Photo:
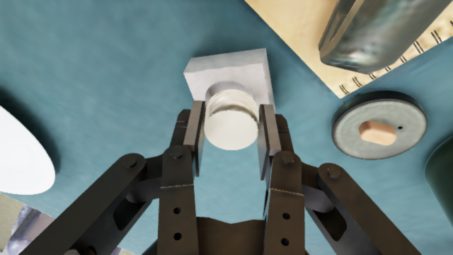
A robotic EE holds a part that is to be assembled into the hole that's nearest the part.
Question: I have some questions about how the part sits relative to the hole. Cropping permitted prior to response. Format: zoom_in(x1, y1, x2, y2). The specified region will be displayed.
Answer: zoom_in(190, 20, 330, 160)
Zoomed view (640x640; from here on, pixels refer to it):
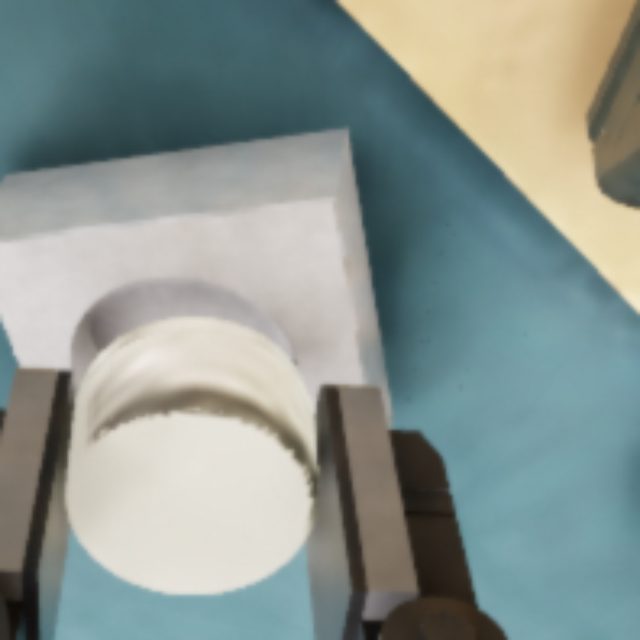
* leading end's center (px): (192, 413)
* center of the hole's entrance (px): (182, 374)
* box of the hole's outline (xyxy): [70, 277, 298, 459]
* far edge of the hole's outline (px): (161, 455)
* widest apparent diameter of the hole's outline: 231 px
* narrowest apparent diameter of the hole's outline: 178 px
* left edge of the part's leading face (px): (78, 393)
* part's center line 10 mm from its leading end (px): (192, 462)
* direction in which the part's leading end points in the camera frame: [0.02, -0.65, 0.76]
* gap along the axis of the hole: 17.5 mm
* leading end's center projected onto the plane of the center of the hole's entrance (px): (213, 332)
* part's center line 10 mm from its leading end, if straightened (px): (179, 465)
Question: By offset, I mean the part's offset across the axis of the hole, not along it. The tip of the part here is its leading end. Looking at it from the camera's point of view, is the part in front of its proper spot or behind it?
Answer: front
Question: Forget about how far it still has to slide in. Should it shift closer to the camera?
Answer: No
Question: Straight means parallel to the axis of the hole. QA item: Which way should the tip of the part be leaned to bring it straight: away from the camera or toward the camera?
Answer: The tip should be leaned 5.4° toward the camera.
